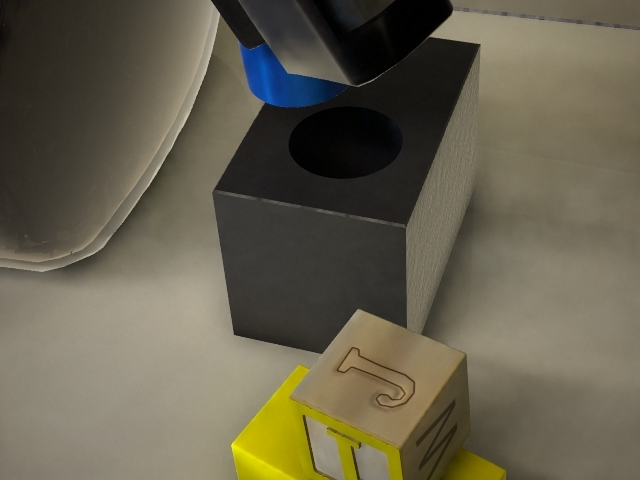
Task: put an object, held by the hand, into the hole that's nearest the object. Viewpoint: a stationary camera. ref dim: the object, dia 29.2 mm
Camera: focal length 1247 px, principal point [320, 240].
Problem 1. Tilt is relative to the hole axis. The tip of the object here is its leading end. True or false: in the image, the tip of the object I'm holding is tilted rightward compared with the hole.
True
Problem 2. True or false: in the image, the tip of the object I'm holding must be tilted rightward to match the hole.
False
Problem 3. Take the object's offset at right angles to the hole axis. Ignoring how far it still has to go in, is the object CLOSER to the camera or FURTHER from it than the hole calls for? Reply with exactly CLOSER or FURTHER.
FURTHER
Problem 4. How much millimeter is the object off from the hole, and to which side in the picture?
10.0 mm to the left
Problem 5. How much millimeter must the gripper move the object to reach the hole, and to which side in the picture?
10.0 mm to the right
